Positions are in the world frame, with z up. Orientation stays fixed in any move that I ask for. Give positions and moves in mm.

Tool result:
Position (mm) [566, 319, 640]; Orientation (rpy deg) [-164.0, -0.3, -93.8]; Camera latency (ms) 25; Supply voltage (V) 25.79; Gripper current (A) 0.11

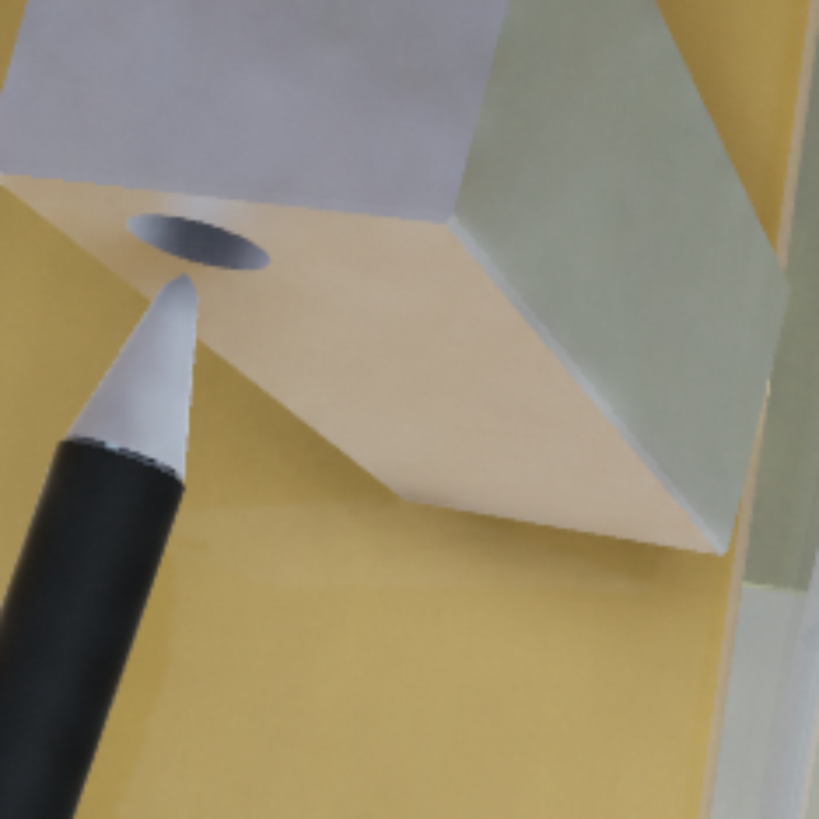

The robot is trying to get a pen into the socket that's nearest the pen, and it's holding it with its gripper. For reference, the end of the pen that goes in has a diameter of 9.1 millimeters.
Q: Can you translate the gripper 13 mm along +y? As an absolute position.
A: [566, 332, 640]
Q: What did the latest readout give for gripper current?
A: 0.11 A
